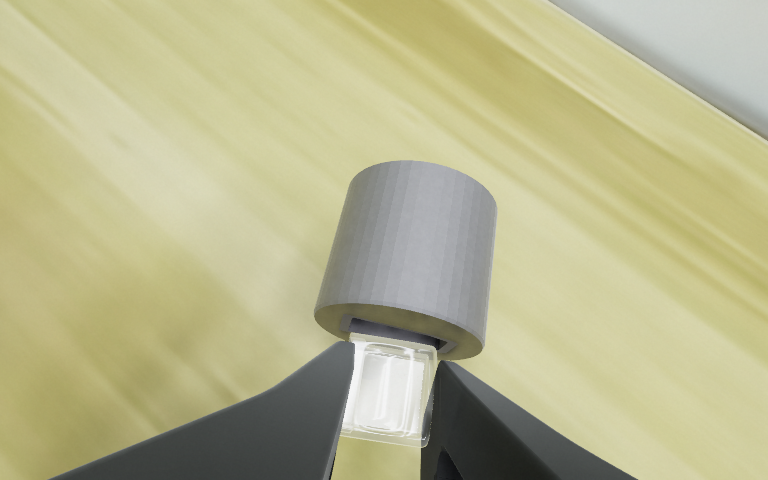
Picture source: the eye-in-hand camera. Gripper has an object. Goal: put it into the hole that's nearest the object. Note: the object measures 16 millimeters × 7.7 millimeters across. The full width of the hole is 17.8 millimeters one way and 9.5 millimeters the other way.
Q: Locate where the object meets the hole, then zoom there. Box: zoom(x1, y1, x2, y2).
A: zoom(300, 260, 520, 480)
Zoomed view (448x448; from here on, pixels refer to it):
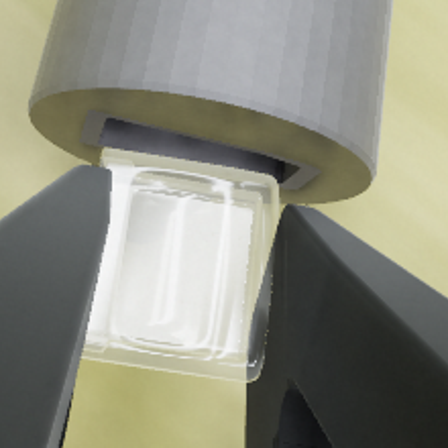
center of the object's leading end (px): (190, 166)
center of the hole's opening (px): (197, 153)
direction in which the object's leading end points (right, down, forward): [0.14, -0.89, 0.43]
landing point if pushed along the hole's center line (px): (193, 148)
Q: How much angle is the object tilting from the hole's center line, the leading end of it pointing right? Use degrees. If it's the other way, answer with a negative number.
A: -3
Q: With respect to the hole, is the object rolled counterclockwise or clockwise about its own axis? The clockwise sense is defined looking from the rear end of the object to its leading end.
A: counterclockwise
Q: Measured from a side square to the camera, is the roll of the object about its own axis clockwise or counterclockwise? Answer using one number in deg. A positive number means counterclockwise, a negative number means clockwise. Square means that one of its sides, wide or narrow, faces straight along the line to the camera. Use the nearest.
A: -1
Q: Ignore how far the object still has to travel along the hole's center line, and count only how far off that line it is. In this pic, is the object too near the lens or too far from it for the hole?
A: Too near
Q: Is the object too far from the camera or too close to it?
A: Too close to the camera, by 1.5 mm.
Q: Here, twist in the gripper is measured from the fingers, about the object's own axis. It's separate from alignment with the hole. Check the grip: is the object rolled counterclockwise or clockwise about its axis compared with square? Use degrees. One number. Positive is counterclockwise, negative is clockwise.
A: 6
